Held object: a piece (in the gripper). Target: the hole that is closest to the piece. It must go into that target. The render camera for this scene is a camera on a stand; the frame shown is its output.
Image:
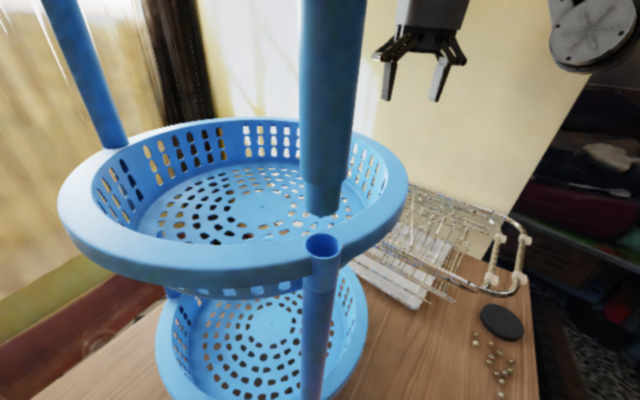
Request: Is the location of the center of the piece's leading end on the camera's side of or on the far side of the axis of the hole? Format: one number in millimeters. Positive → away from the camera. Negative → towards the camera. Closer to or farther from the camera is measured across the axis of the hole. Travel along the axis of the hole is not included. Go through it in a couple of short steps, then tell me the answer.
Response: Leading end at [321, 206], hole at [322, 244]
Gap along the axis ≈ 30.5 mm
Pushed straight in, it lands at [318, 251]
Its miss has a component of 6.6 px towards the camera
Scale that way ≈ 1.23 px/mm
Offset = 6.6 / 1.23 = 5.4 mm
Final answer: -5.4
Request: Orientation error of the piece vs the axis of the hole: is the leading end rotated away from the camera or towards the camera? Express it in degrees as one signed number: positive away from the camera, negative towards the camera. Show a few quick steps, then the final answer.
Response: If it were straight, the piece would be seen about 56° from end-on
It's seen about 53° from end-on
Its top leans 56 - 53 = 3° towards the camera, so its leading end points away from the camera
Final answer: 3
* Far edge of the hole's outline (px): [323, 233]
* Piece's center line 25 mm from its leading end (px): [324, 160]
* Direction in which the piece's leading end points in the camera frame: [-0.04, 0.81, 0.59]
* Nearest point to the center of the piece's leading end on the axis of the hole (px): [326, 200]
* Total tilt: 3°
